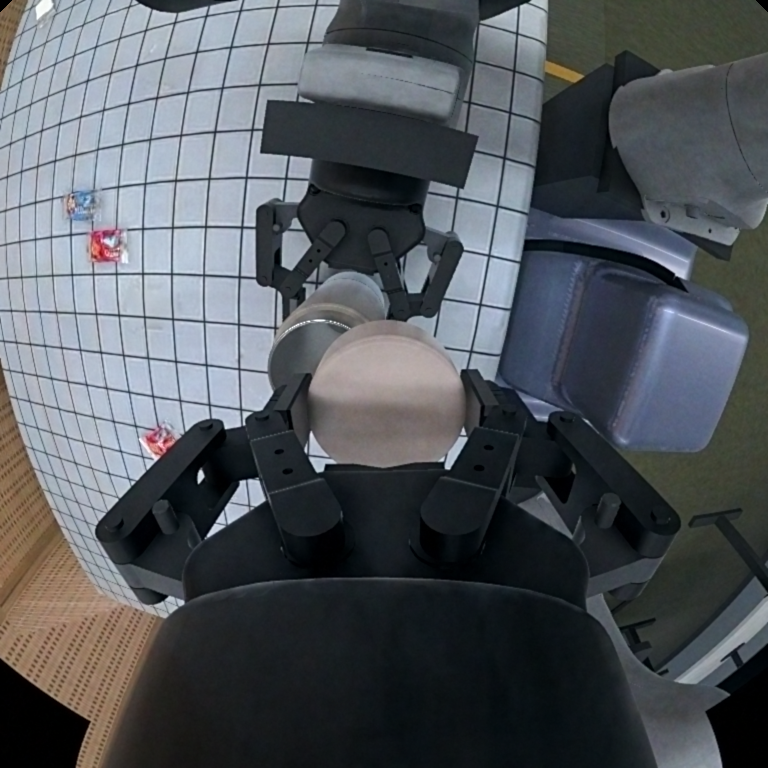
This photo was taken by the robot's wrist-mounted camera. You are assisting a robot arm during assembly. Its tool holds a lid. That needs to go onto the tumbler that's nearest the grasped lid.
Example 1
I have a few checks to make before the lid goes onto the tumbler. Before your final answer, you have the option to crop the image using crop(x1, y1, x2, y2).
crop(150, 120, 600, 570)
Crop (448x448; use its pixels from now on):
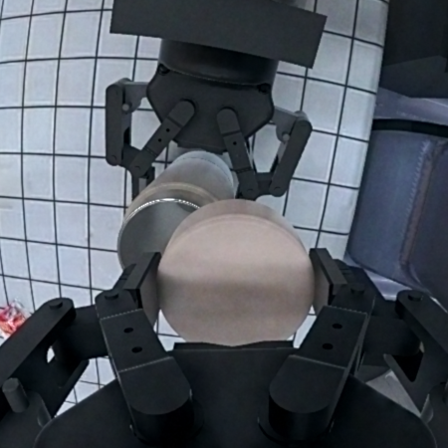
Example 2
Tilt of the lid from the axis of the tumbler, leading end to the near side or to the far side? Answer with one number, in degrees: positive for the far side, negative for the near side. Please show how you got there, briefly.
Leading end at (235, 267)
20 mm back along its center line: (235, 287)
If it were straight, that would be at (235, 288)
The difference has a component of 0.3 px to the near side
At about 2.21 px/mm, that's 0.3 / 2.21 = 0.1 mm
Its rear end leans asin(0.1 / 20) = 0° that way
Final answer: 0
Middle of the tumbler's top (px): (170, 253)
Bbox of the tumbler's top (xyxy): [115, 198, 227, 303]
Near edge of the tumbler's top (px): (179, 198)
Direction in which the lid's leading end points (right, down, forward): [0.00, -0.40, 0.92]
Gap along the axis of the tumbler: 16.0 mm
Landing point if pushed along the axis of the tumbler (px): (235, 254)
